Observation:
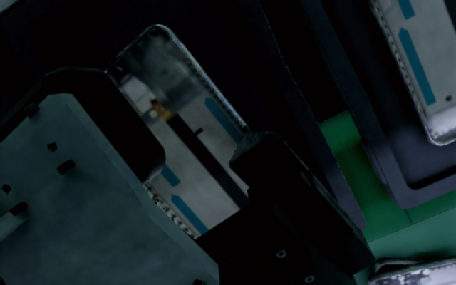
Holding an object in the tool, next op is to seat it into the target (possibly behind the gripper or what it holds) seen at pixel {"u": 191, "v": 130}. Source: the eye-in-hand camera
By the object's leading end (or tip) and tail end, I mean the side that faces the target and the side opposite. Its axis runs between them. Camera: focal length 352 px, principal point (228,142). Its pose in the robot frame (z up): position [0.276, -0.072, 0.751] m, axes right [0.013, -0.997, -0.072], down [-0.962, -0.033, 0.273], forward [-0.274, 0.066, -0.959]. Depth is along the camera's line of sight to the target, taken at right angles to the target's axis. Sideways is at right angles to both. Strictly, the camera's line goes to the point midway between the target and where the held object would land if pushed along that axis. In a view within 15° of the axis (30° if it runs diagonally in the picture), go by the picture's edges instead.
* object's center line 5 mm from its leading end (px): (205,175)
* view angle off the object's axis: 25°
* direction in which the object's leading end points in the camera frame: [0.10, -0.32, 0.94]
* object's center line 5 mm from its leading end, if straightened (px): (205,174)
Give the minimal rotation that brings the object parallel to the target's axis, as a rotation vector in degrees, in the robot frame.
[2, 3, 0]
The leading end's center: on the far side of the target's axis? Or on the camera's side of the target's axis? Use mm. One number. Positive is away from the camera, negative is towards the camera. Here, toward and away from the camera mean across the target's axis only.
7.1
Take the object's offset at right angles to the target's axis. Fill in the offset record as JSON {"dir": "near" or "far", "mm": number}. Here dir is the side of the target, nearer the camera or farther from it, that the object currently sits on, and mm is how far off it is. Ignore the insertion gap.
{"dir": "far", "mm": 7.1}
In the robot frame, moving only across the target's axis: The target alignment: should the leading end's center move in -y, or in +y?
+y
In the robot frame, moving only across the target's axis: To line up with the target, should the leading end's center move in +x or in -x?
+x
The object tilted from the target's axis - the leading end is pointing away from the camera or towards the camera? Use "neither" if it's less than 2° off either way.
towards
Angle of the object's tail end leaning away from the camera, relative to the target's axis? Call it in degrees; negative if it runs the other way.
4
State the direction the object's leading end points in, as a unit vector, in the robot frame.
[0.05, -0.03, -1.00]
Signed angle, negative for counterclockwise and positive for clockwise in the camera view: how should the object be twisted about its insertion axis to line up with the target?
10°
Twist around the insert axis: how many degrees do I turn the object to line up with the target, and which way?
10°, clockwise
